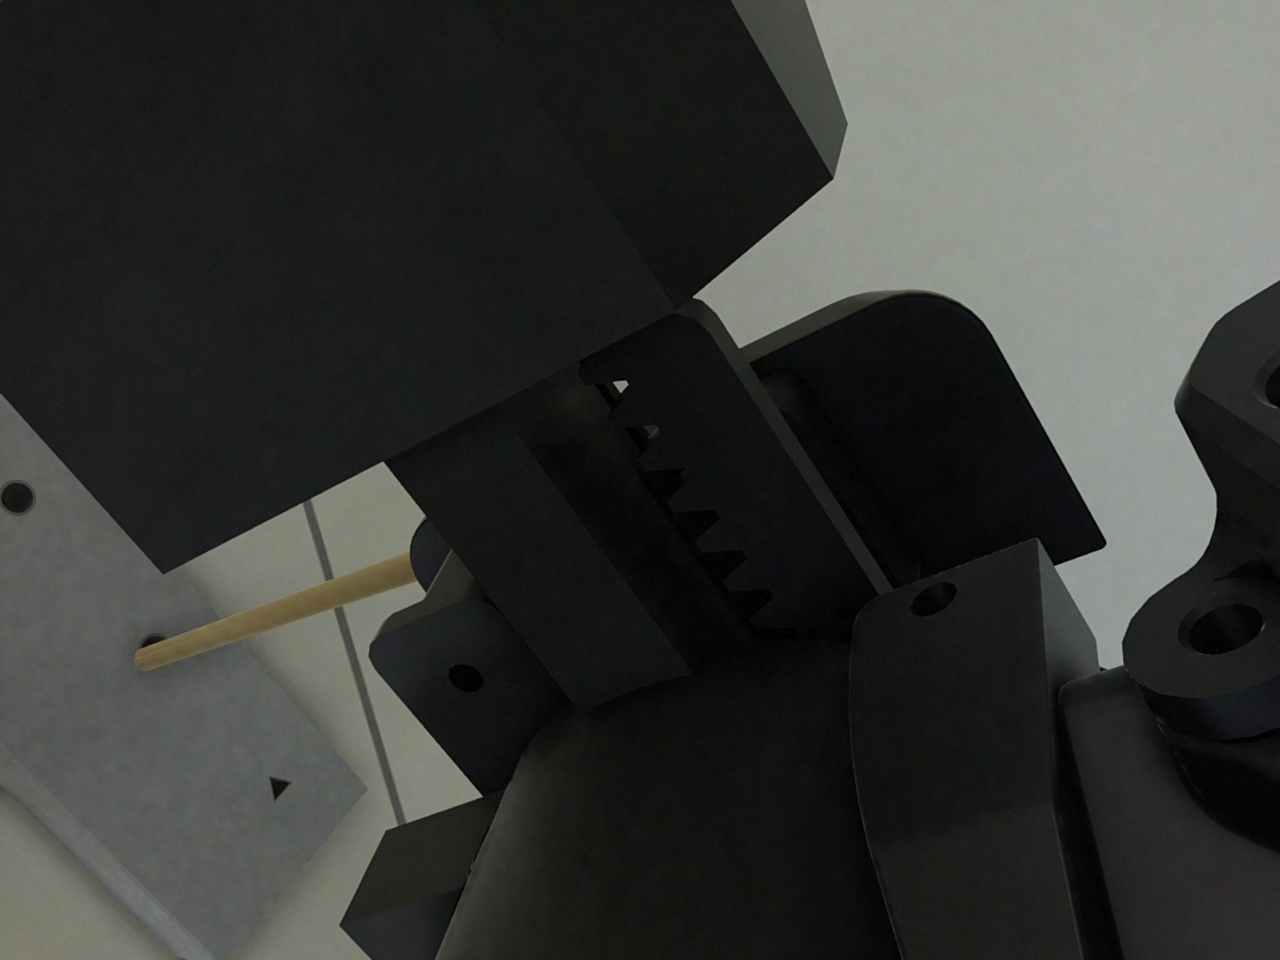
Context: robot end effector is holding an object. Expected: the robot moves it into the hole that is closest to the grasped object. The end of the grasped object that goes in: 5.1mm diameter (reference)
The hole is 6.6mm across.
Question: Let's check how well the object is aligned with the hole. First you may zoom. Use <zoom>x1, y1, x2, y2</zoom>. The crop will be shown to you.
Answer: <zoom>20, 550, 200, 730</zoom>
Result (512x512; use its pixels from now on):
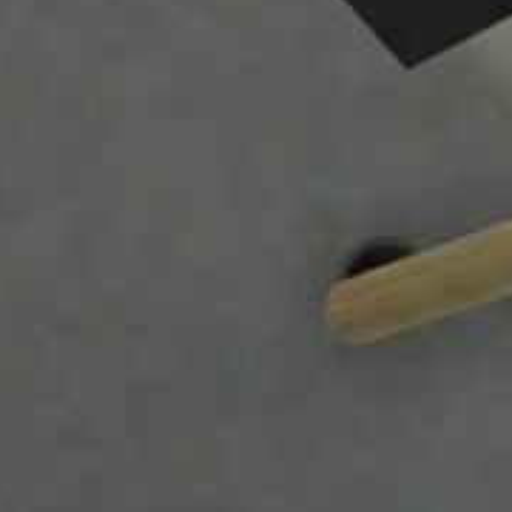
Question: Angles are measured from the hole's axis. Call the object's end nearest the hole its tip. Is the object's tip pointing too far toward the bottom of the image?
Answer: Yes
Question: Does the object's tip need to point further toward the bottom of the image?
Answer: No
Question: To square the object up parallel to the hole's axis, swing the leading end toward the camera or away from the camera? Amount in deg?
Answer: Away, 8.1°
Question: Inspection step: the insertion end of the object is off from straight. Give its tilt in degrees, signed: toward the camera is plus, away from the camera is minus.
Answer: 8.1°
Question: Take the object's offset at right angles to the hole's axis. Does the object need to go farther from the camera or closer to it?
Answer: Farther from the camera, by 7.1 mm.
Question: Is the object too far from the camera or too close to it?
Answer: Too close to the camera, by 7.1 mm.
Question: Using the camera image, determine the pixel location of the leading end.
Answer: (349, 313)
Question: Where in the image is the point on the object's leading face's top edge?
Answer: (345, 281)
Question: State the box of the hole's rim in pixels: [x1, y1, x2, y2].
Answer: [344, 244, 423, 326]
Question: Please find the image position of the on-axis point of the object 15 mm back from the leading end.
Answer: (459, 275)
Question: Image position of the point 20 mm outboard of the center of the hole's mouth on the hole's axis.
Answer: (497, 277)
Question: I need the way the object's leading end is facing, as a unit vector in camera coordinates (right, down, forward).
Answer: [-0.77, 0.27, 0.58]
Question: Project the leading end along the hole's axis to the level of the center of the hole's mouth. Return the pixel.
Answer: (297, 316)
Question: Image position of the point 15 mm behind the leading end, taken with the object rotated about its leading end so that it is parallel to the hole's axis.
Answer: (435, 308)
